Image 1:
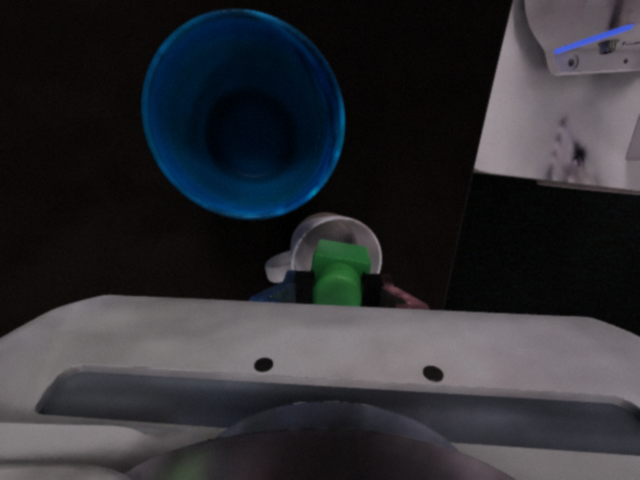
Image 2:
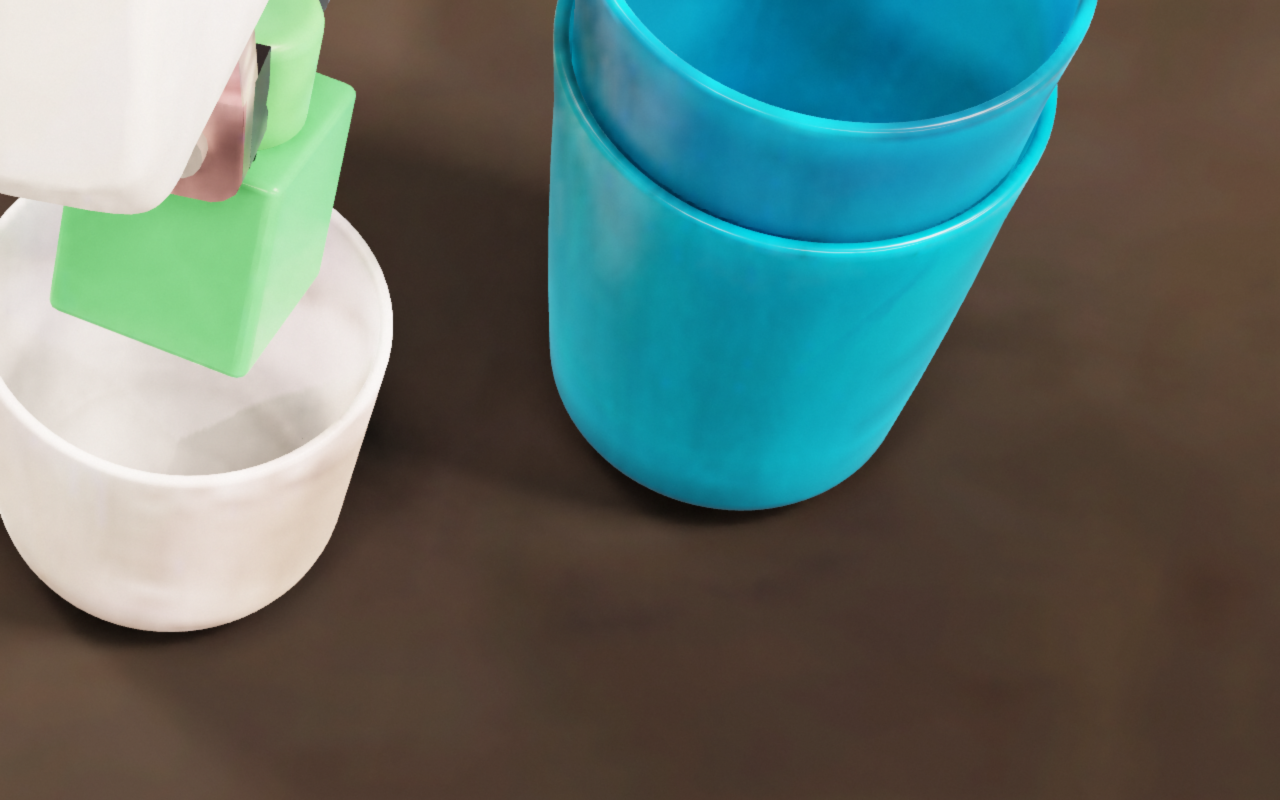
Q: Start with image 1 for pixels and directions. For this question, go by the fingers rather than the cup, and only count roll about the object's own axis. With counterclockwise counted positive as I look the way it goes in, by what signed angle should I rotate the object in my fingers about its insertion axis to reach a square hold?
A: 7°
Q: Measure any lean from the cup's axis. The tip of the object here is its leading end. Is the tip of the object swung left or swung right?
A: It's swung right.
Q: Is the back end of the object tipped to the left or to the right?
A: left
